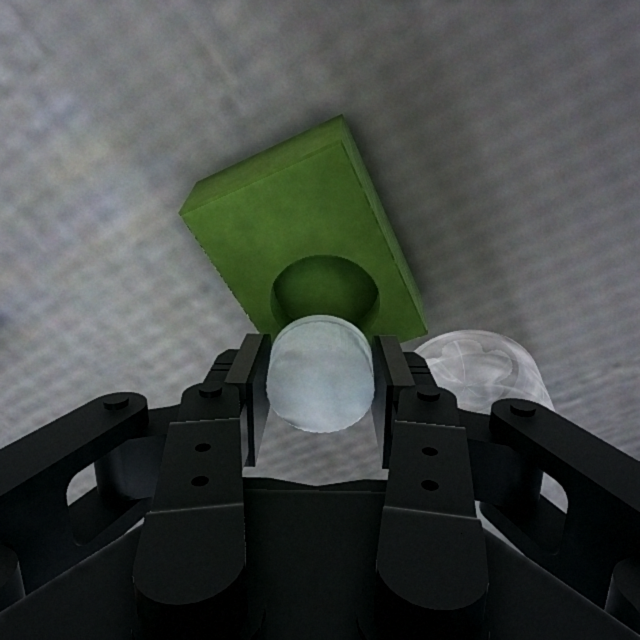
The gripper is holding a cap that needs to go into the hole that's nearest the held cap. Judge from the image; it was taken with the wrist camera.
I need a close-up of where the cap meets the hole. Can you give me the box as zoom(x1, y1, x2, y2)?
zoom(210, 240, 430, 460)
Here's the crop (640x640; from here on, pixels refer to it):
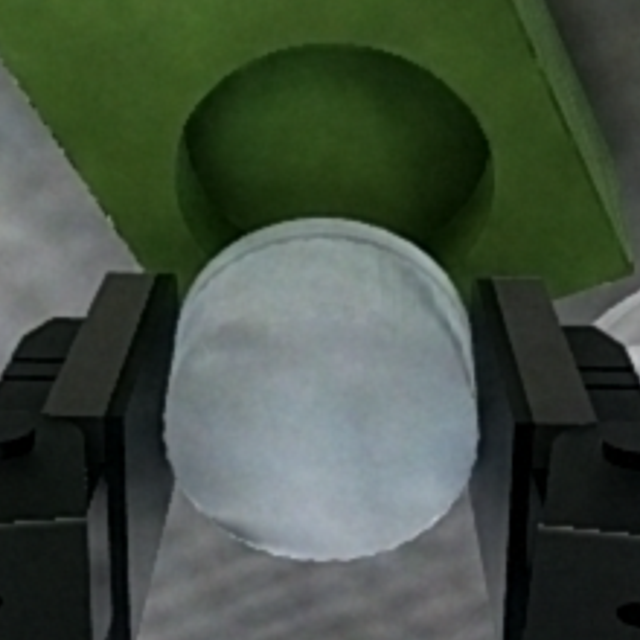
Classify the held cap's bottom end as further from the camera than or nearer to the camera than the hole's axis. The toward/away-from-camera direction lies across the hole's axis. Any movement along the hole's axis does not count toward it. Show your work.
Leading end at (323,349), hole at (333,185)
Gap along the axis ≈ 21.0 mm
Pushed straight in, it lands at (331,228)
Its miss has a component of 43.0 px further from the camera
Scale that way ≈ 7.21 px/mm
Offset = 43.0 / 7.21 = 6.0 mm
So: further
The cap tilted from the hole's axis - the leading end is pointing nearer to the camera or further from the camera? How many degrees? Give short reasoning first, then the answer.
Leading end at (323,349)
10 mm back along its center line: (320,405)
If it were straight, that would be at (318,416)
The difference has a component of 10.7 px nearer to the camera
At about 7.52 px/mm, that's 10.7 / 7.52 = 1.4 mm
Its tail end leans asin(1.4 / 10) = 8° that way, so its leading end points further from the camera
So: further, 8 degrees
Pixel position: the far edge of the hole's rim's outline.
(324,310)
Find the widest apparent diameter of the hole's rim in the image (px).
320 px
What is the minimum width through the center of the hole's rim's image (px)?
266 px
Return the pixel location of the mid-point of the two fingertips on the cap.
(322,389)
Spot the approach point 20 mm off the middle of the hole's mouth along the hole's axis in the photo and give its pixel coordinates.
(325,298)
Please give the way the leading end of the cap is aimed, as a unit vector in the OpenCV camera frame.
[0.03, -0.48, 0.88]
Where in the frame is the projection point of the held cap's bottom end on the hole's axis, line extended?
(324,305)
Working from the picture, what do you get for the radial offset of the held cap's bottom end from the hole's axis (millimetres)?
6.0 mm
